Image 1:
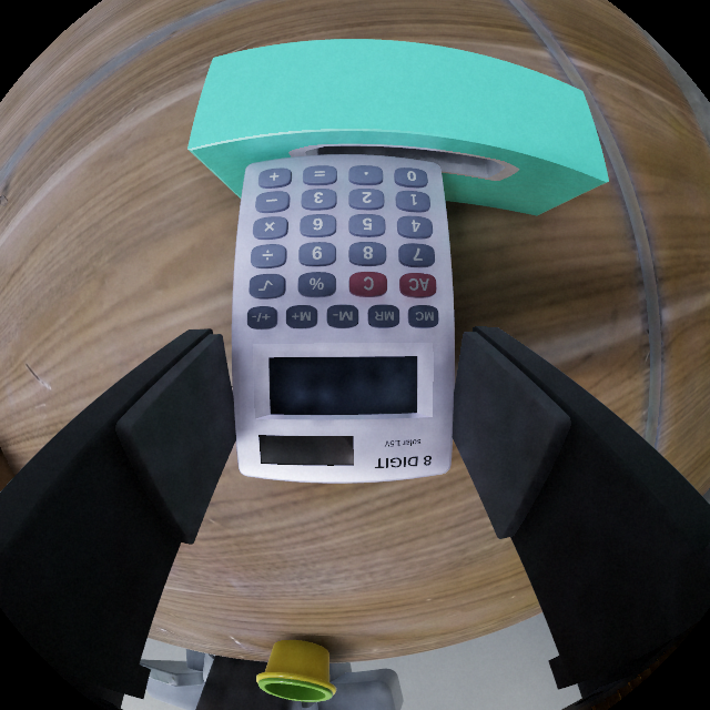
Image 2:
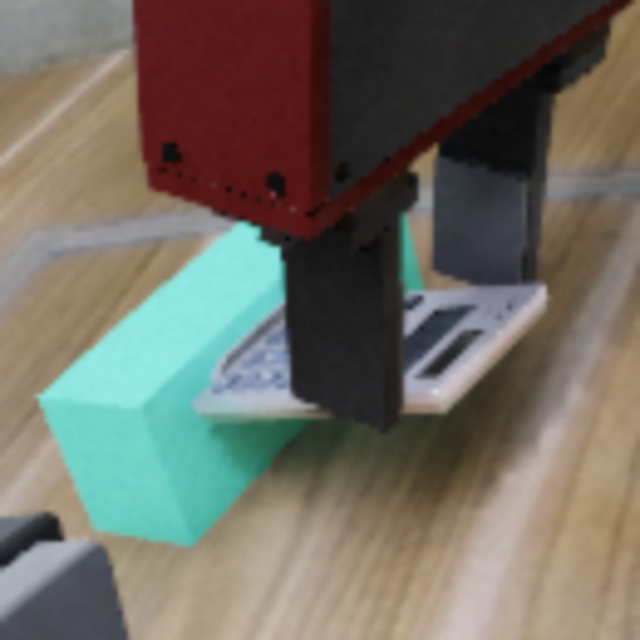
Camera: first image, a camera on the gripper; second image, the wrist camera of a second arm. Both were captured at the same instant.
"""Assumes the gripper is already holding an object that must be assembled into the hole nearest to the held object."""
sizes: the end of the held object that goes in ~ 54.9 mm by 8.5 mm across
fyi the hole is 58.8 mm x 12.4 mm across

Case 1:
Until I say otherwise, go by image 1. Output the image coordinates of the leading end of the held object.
x=343, y=159
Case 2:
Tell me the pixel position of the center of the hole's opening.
x=408, y=158
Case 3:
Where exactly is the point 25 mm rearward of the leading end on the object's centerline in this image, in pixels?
x=342, y=236
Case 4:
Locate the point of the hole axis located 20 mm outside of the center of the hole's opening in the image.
x=410, y=220
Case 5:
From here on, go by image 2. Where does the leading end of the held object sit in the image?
x=250, y=360
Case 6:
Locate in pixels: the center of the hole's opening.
x=285, y=326
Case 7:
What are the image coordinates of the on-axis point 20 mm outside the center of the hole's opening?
x=339, y=330
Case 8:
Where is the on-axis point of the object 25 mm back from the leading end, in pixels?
x=315, y=355
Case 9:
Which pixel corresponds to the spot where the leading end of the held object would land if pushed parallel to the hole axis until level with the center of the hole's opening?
x=246, y=360
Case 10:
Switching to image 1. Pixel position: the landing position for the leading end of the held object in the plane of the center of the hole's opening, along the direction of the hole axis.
x=343, y=155
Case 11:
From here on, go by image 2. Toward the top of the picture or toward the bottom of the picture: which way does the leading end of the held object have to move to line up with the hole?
up
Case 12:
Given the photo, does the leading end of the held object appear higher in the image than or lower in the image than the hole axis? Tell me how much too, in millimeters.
lower, 10.3 mm
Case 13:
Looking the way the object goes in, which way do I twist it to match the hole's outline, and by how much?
Counterclockwise, 2°
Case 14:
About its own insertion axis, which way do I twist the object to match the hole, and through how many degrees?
Counterclockwise, through 2 degrees.
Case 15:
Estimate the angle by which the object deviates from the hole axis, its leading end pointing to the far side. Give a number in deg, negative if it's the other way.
+4
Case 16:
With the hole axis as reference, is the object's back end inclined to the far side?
no
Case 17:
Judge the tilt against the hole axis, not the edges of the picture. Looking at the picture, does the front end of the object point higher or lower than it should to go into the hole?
lower
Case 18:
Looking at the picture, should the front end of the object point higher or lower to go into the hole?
higher
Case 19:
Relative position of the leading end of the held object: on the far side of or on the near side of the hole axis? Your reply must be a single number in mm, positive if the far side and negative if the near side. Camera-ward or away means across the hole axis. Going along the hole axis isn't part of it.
-15.8
